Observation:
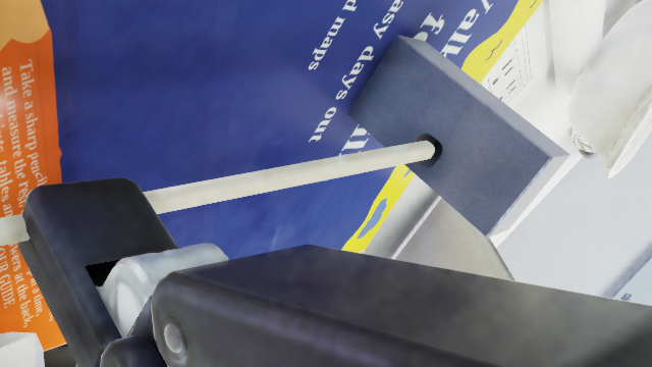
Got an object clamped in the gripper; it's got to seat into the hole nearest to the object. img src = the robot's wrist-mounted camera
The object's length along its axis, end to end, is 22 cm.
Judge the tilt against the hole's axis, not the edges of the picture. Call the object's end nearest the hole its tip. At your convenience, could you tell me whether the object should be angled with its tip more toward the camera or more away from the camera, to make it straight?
Away
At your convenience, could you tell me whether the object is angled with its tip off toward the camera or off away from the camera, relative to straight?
Toward
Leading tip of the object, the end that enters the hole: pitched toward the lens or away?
Toward the lens
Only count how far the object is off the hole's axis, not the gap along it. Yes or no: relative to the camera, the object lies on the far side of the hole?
No
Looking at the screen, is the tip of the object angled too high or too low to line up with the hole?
Too high
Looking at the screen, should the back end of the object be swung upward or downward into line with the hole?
upward
